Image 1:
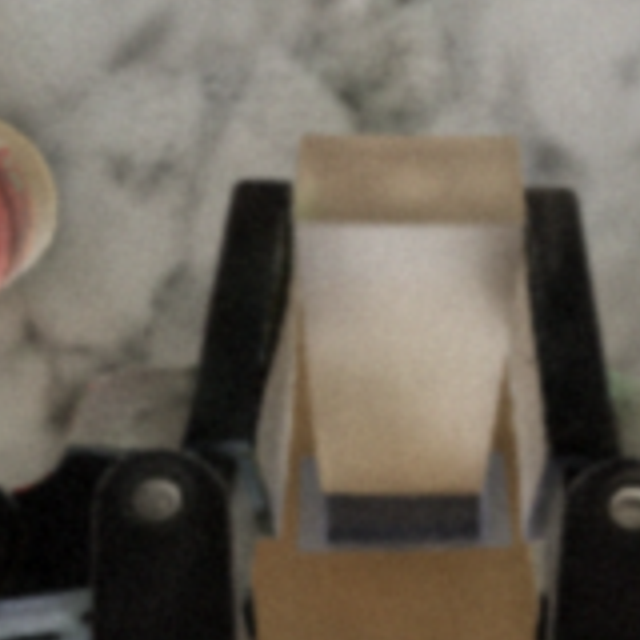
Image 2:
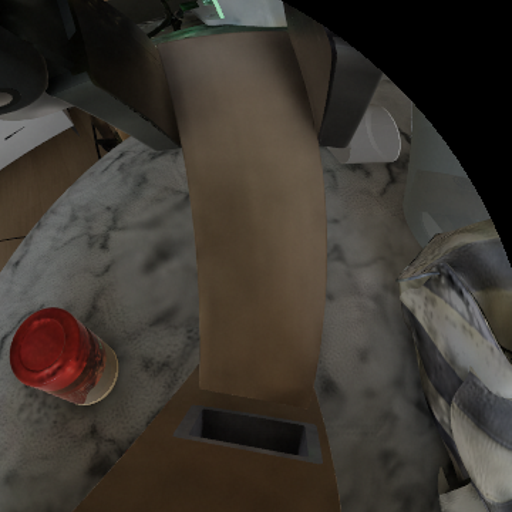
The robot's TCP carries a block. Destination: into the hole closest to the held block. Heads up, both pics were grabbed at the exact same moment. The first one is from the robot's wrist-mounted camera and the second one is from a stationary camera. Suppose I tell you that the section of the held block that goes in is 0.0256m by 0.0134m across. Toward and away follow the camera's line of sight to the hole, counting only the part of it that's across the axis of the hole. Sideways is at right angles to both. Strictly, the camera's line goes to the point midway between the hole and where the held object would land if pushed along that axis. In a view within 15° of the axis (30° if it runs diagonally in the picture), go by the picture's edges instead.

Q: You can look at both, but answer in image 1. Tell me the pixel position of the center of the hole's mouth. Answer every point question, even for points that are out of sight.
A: [403, 502]
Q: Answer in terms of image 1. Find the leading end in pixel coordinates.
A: [401, 459]
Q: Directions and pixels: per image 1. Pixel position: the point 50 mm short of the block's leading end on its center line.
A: [405, 299]
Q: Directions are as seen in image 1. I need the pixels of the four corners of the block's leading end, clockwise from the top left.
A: [324, 422], [479, 423], [482, 494], [320, 494]
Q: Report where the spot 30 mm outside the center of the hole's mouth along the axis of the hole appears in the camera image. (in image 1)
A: [401, 404]
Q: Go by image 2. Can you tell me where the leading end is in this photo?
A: [256, 386]
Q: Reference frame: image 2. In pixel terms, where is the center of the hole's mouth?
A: [251, 430]
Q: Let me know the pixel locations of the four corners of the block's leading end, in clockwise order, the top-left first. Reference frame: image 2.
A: [211, 366], [307, 383], [309, 410], [198, 389]
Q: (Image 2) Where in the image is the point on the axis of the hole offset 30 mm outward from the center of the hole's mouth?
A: [261, 299]
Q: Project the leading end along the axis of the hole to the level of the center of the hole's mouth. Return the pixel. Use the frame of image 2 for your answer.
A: [251, 425]
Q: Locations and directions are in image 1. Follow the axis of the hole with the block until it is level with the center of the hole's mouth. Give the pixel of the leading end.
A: [402, 489]
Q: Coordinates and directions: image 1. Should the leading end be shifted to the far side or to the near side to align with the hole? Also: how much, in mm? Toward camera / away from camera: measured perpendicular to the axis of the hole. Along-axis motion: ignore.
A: Near side, 3 mm
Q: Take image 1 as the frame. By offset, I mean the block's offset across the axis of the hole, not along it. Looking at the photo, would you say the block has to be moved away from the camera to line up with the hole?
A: No
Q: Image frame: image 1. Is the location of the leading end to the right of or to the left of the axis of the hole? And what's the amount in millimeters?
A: 0 mm
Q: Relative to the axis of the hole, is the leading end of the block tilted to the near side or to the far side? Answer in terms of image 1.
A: Far side
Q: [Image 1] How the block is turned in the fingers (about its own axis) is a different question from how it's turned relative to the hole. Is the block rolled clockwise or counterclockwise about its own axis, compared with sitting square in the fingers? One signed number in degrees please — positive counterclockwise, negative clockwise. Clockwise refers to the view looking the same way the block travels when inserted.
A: 1
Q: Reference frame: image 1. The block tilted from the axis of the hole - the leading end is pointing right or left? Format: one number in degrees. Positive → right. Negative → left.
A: -1
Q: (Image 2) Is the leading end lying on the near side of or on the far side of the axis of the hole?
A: Far side
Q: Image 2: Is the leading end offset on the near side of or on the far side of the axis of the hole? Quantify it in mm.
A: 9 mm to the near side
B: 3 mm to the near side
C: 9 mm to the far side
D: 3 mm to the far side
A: D
